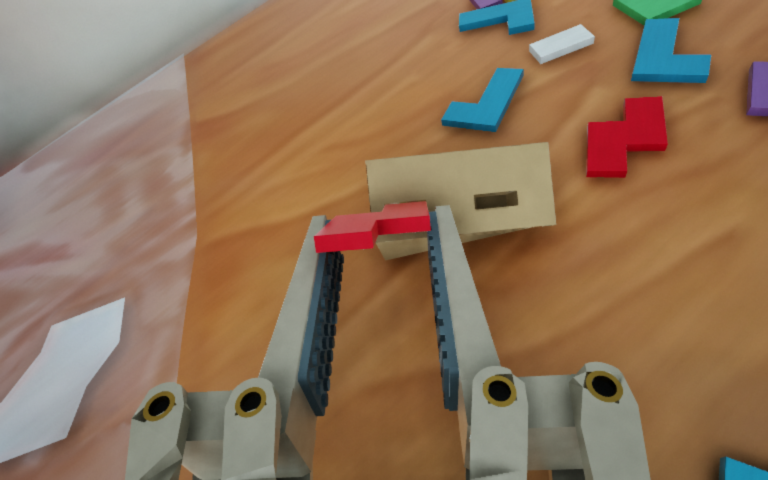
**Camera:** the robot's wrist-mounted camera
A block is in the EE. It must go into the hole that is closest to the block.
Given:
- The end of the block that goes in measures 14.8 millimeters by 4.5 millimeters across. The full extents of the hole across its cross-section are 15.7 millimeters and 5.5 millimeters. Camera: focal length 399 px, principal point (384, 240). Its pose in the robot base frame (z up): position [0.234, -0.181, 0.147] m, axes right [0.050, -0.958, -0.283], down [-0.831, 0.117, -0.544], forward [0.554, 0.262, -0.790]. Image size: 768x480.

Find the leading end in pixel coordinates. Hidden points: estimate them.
(405, 209)
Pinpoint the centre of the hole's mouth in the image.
(405, 209)
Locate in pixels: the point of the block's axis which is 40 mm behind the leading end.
(403, 233)
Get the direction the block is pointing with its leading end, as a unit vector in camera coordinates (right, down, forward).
[0.07, -0.23, 0.97]
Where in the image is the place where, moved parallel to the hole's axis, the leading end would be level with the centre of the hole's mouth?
(405, 209)
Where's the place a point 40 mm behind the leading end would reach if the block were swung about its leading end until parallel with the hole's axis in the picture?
(413, 198)
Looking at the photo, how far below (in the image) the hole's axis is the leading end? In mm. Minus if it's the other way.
0.1
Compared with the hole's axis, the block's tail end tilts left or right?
left
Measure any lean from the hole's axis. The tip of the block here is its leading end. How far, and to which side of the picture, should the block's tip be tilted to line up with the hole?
3.5° to the left
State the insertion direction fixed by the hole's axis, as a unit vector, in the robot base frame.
[0.56, 0.25, -0.79]
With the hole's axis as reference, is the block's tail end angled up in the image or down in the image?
down
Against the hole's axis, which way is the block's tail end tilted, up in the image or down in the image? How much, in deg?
down, 13.1 degrees
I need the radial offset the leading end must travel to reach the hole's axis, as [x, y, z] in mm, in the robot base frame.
[0.1, 0.1, 0.1]
